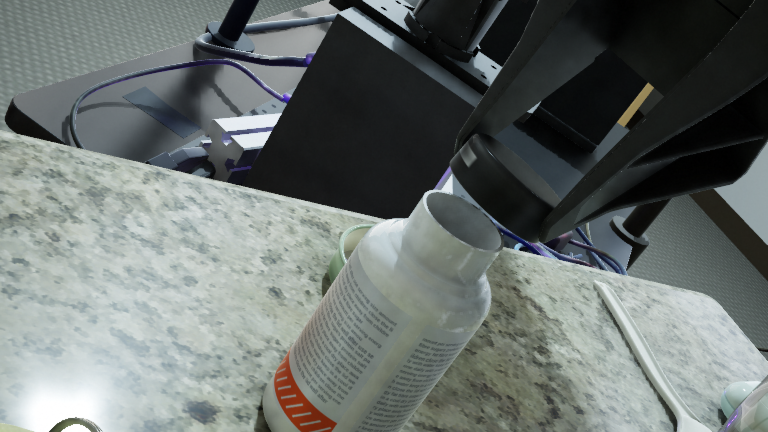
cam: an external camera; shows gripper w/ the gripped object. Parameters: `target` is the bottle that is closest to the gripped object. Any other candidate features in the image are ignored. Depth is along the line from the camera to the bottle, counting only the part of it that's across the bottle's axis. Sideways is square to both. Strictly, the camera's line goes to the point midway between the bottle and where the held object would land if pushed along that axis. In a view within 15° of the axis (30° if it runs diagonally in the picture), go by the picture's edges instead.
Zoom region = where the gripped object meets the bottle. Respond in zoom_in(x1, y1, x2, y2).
zoom_in(380, 70, 580, 270)
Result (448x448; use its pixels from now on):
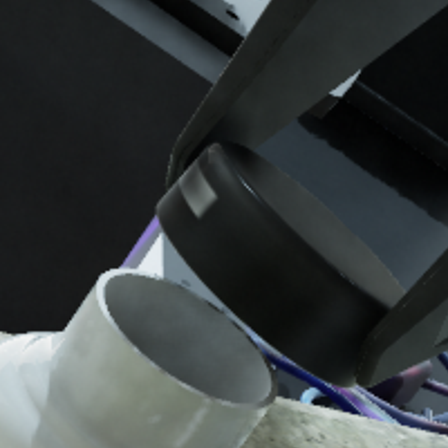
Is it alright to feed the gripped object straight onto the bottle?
No. Swing the gripped object's upper end 8° to the left and 10° toward the viewer, pivoting on its bottom. Move the gripped object 4.6 mm to the left and 8.8 mm toward the viewer. Then guide it straight on.
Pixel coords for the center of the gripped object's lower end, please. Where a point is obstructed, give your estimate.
(255, 295)
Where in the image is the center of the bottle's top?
(188, 337)
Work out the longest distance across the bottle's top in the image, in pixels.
215
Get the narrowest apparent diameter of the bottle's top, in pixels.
86
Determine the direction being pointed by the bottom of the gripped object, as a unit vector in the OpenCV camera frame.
[-0.64, 0.71, 0.29]
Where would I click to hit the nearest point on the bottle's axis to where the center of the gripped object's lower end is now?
(216, 296)
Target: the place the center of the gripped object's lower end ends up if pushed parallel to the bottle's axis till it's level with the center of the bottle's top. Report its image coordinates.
(226, 335)
